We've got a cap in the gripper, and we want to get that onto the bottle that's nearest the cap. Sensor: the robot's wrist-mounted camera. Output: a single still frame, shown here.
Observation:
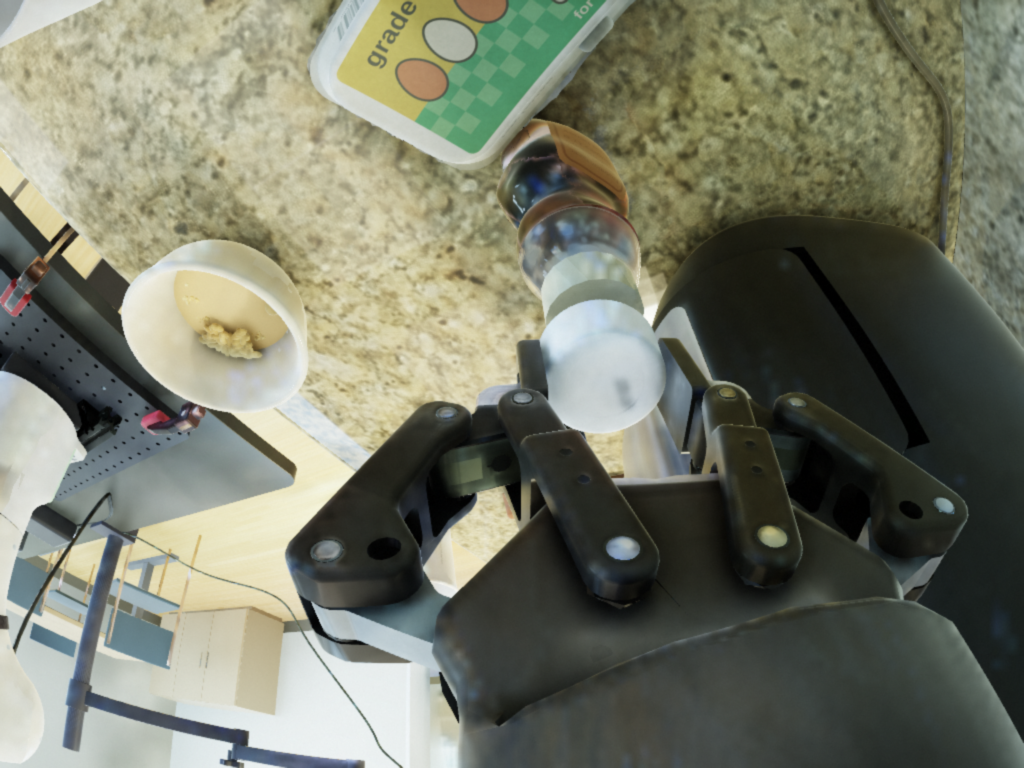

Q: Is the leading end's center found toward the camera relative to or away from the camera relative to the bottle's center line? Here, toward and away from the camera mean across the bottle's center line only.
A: Away
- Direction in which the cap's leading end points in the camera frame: [0.01, -0.55, 0.83]
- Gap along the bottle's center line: 13.7 mm
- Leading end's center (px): [597, 354]
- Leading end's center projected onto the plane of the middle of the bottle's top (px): [591, 327]
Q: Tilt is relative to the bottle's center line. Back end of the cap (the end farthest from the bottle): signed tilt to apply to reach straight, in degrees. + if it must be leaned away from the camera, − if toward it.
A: 15.1°
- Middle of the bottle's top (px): [595, 319]
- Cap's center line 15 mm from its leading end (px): [603, 378]
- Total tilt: 15.1 deg
